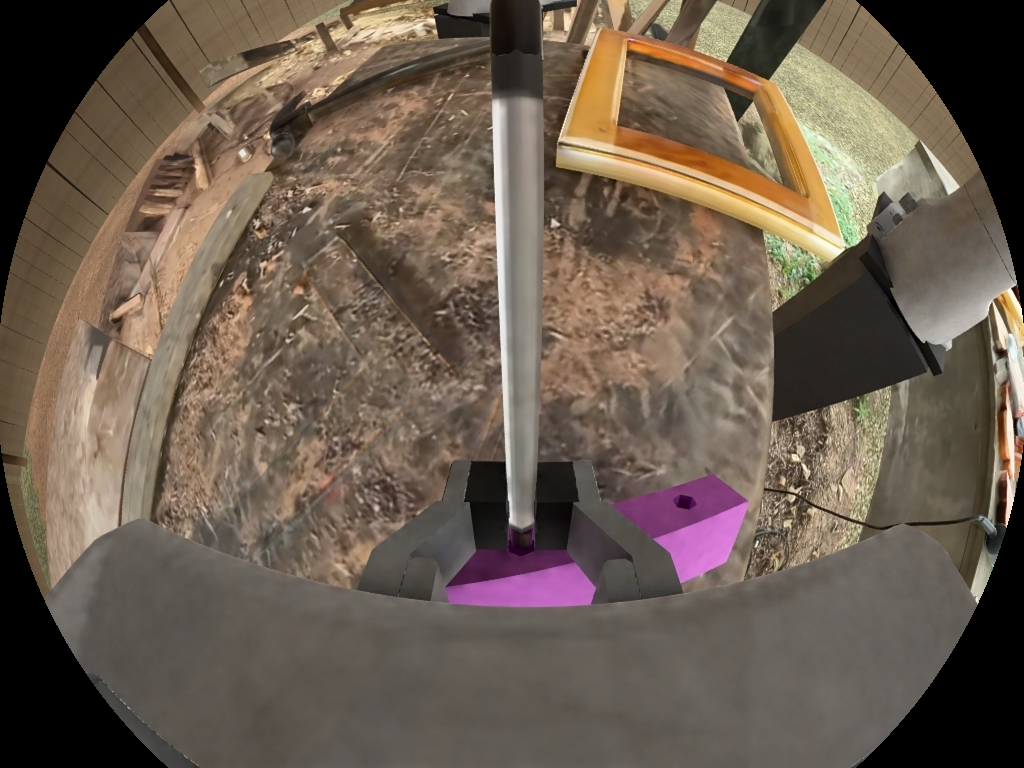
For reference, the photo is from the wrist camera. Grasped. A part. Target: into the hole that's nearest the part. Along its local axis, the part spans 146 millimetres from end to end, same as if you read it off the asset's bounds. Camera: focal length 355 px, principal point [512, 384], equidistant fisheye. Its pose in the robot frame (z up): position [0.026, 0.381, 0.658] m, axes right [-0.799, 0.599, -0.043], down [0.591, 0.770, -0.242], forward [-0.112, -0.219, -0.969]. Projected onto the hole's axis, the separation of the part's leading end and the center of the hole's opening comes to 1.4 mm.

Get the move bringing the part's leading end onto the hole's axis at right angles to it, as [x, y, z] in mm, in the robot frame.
[0.3, -0.1, 0.2]
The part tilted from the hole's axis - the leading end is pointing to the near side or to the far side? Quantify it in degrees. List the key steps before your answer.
If it were straight, the part would be seen about 46° from end-on
It's seen about 29° from end-on
Its rear end leans 46 - 29 = 17° to the near side, so its leading end points to the far side
Final answer: 17° to the far side
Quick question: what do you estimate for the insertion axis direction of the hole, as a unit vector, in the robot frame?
[0.49, 0.69, -0.53]
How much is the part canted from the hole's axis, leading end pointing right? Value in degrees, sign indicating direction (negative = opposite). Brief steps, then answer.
Leading end at [521, 542]
50 mm back along its center line: [521, 431]
If it were straight, that would be at [516, 398]
The difference has a component of 3.7 px right
At about 4.18 px/mm, that's 3.7 / 4.18 = 0.9 mm
Its rear end leans asin(0.9 / 50) = 1° that way, so its leading end points left
Final answer: -1
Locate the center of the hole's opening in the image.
[521, 545]
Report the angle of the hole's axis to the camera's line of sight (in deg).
46
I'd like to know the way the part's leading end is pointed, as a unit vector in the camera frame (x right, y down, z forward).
[0.02, 0.81, 0.58]
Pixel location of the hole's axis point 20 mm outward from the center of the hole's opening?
[519, 497]
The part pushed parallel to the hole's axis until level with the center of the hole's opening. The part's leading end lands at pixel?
[521, 545]
